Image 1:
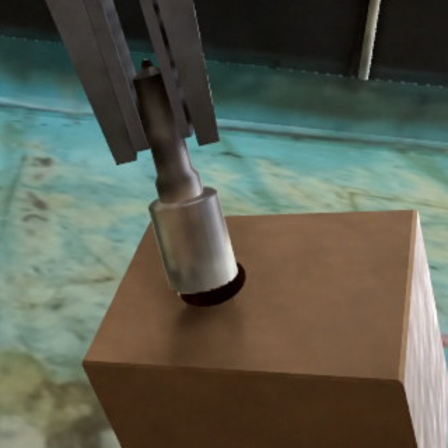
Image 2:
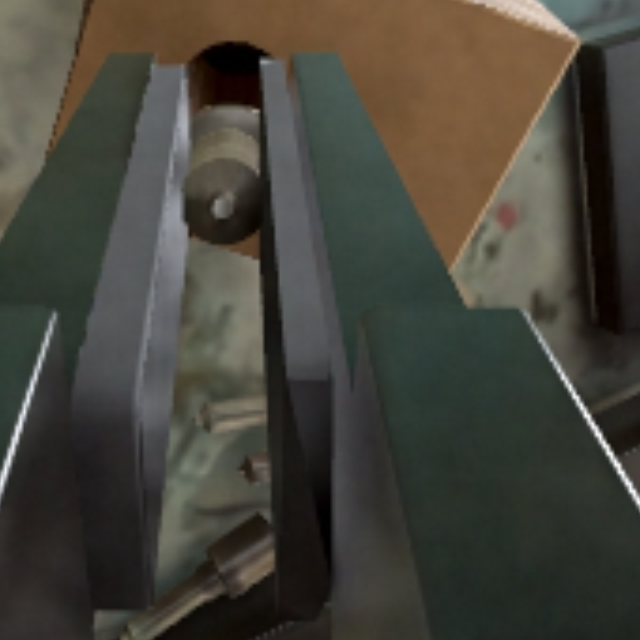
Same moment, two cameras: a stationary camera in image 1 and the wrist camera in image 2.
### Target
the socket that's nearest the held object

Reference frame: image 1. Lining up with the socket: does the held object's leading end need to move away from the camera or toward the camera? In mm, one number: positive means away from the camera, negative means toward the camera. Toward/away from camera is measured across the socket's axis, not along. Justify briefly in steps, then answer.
Image 1: leading end at (203, 280), socket at (211, 281)
Image 2: leading end at (228, 155), socket at (233, 94)
Let g be the gap along the axis, d the offset away from image 1's camera, and s the offset to the right in image 1
s ≈ -1.3 mm
In image 1 it looks 0.7 mm out along the axis: 0.77 g + 0.64 d = 0.7
In image 2 it looks 7.8 mm out along the axis: 0.37 g - 0.91 d - 0.21 s = 7.8
Solving: g = 5.8 mm, d = -5.9 mm
=> 5.9
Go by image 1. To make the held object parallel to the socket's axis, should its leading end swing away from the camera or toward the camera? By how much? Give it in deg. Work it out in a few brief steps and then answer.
If it were straight, the held object would be seen about 51° from end-on
It's seen about 71° from end-on
Its back end leans 71 - 51 = 20° away from the camera, so its leading end points toward the camera
=> Away, 20°
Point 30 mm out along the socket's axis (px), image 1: (169, 163)
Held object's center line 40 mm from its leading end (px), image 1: (152, 84)
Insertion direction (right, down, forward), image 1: [0.33, 0.83, 0.45]
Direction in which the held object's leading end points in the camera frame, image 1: [0.26, 0.96, 0.12]
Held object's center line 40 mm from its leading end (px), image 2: (224, 198)
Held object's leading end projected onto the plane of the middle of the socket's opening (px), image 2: (230, 136)
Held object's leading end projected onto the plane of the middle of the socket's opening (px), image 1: (211, 301)
